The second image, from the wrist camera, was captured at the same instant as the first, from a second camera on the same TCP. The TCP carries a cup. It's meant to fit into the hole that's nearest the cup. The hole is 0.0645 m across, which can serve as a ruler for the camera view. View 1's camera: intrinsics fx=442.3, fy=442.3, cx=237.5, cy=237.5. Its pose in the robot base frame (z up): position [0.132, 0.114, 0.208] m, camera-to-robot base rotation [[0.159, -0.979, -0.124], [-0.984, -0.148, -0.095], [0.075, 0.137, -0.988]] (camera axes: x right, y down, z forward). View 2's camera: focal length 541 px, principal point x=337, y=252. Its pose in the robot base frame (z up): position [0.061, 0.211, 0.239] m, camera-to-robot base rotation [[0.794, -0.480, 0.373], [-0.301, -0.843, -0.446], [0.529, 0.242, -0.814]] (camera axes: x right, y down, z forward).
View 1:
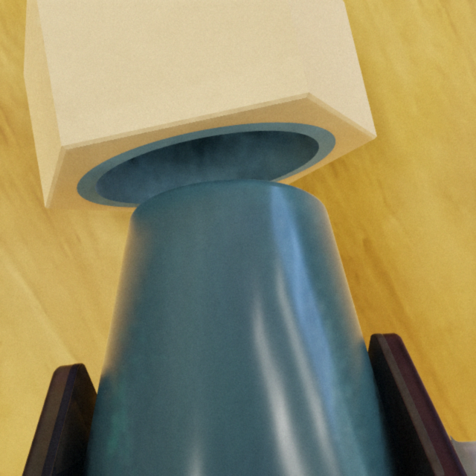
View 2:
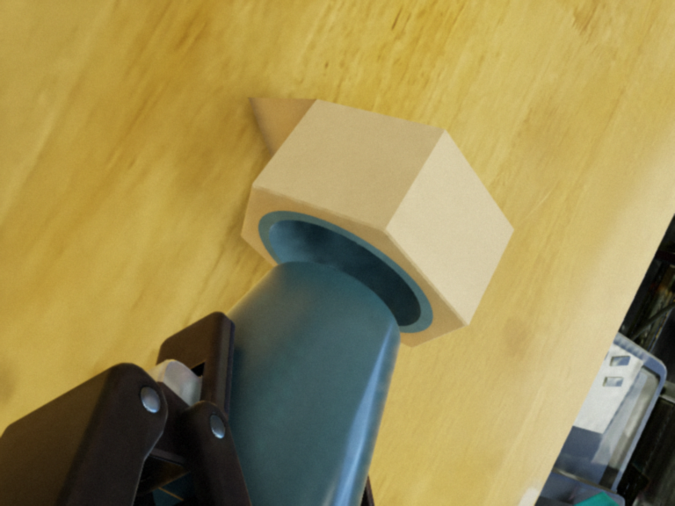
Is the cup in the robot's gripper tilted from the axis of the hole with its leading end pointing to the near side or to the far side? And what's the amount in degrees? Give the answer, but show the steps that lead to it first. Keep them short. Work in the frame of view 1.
If it were straight, the cup would be seen about 82° from end-on
It's seen about 69° from end-on
Its back end leans 82 - 69 = 13° to the near side, so its leading end points to the far side
Answer: 13 deg to the far side
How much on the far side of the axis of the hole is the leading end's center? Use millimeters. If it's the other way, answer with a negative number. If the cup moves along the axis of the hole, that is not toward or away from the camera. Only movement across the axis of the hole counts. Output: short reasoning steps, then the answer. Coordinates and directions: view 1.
View 1: leading end at x=228, y=219, hole at x=209, y=174
View 2: leading end at x=330, y=313, hole at x=341, y=276
Let g be the gap along the axis, d the offset away from view 1's camera, and s the offset to the right in view 1
s ≈ 2.9 mm
In view 1 it looks 13.5 mm out along the axis: 0.97 g + 0.25 d = 13.5
In view 2 it looks 3.6 mm across the axis (right is positive): -0.6 d + 0.8 s = 3.6
Solving: g = 14.5 mm, d = -2.1 mm
Answer: -2.1
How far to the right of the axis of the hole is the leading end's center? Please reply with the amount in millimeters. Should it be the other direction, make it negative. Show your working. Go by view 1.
Leading end at x=228, y=219, hole at x=209, y=174
Gap along the axis ≈ 14.5 mm
Pushed straight in, it lands at x=218, y=170
Its miss has a component of 9.9 px right
Scale that way ≈ 3.44 px/mm
Offset = 9.9 / 3.44 = 2.9 mm
Answer: 2.9
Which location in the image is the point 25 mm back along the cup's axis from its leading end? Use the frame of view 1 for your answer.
x=233, y=306
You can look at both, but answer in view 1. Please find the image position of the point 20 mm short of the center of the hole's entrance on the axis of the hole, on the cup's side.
x=222, y=240
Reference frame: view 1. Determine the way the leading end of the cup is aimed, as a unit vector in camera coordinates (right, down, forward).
[-0.05, -0.95, 0.32]
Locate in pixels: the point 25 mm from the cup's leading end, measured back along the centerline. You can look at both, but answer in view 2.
x=299, y=368
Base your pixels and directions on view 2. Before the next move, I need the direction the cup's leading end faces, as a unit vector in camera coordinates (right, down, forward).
[0.41, -0.67, 0.62]
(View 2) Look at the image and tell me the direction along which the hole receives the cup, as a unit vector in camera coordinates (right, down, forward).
[0.49, -0.78, 0.39]
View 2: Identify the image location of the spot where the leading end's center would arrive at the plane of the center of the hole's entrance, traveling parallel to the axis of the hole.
x=350, y=281
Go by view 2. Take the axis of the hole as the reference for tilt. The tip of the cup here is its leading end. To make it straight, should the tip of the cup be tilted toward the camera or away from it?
The tip should be tilted 15° toward the camera.
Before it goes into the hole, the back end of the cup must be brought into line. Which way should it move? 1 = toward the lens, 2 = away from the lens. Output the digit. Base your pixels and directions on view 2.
2
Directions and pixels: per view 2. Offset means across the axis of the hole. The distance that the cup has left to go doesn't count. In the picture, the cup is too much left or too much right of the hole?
Too much right
